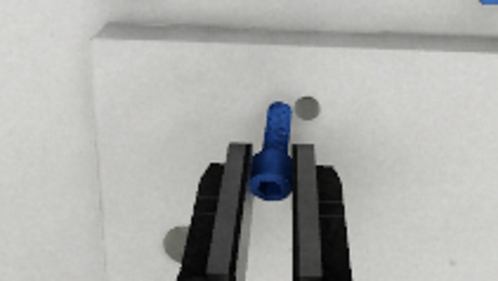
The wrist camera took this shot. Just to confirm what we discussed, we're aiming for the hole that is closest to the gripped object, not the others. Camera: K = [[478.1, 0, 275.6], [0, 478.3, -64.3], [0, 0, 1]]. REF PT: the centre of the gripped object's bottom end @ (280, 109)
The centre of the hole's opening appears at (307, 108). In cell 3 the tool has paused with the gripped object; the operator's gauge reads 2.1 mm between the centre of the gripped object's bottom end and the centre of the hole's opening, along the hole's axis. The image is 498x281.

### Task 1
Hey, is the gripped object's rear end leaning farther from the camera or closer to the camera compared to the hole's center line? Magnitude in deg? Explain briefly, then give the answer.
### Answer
If it were straight, the gripped object would be seen about 32° from end-on
It's seen about 49° from end-on
Its rear end leans 49 - 32 = 17° farther from the camera, so its leading end points closer to the camera
=> farther, 17°
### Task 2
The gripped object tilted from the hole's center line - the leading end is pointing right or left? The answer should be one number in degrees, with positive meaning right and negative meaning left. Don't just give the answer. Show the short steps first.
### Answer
Leading end at (280, 109)
20 mm back along its center line: (273, 162)
If it were straight, that would be at (275, 146)
The difference has a component of 1.4 px left
At about 3.37 px/mm, that's 1.4 / 3.37 = 0.4 mm
Its rear end leans asin(0.4 / 20) = 1° that way, so its leading end points right
=> 1
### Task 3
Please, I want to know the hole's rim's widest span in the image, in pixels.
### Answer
26 px
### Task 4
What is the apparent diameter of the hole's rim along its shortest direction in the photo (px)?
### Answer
24 px
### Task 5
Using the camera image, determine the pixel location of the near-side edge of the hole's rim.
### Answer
(307, 96)
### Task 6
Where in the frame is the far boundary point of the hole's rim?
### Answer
(306, 120)
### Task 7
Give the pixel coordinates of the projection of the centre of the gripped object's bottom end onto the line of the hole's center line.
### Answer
(306, 112)
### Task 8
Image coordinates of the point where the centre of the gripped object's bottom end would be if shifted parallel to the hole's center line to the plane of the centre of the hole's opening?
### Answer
(280, 105)
